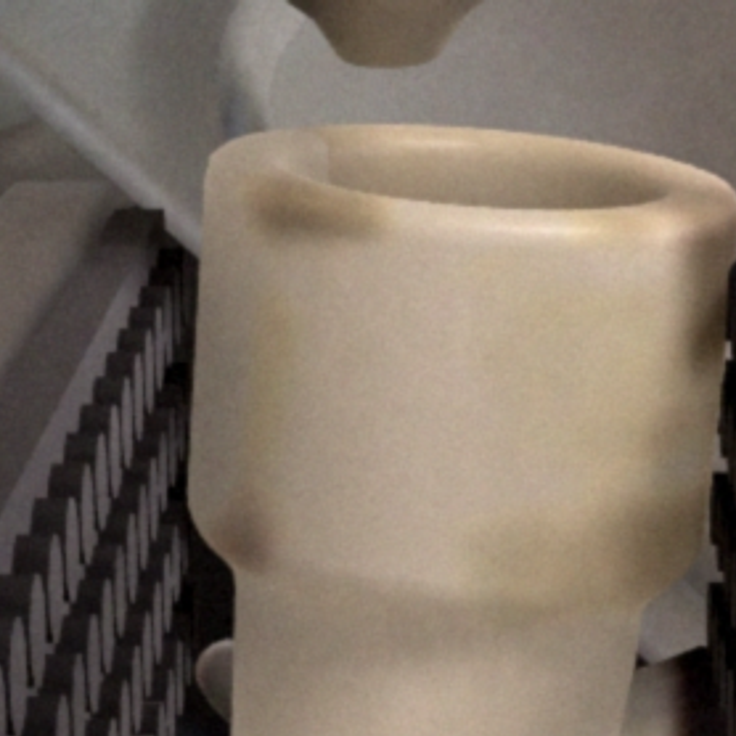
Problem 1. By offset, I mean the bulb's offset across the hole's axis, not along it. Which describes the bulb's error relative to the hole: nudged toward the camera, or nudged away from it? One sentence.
It's nudged toward the camera.
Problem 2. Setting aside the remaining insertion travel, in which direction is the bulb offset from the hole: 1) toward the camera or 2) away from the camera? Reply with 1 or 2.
1
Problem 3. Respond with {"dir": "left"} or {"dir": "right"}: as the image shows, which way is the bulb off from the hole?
{"dir": "left"}
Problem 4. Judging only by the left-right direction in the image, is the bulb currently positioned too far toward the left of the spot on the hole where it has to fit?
Yes
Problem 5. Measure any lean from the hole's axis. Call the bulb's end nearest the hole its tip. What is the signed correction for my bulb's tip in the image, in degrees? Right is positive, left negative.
-5°
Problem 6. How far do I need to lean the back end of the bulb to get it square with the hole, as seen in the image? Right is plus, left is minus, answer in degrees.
5°
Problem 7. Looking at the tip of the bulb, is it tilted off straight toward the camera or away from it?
Away
